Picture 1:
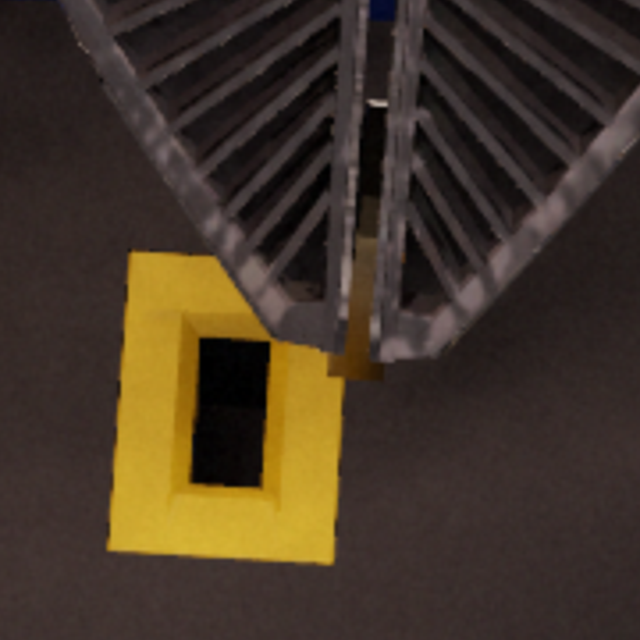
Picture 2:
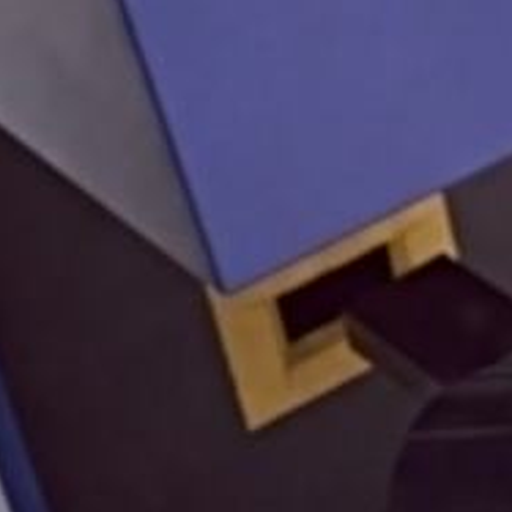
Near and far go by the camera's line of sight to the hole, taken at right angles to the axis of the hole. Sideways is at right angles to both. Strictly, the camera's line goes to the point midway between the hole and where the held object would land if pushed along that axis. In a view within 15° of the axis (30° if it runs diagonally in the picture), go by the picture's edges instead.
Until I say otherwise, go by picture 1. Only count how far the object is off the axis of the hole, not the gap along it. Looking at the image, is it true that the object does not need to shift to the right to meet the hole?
Yes

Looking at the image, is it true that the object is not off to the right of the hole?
No

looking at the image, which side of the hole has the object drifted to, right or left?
right

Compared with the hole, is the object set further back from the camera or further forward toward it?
Further back

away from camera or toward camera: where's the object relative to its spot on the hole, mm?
away from camera, 1.1 mm

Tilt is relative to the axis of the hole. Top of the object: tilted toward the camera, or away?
Toward

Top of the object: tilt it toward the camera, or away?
Away

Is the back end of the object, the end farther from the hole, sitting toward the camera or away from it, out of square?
Toward the camera
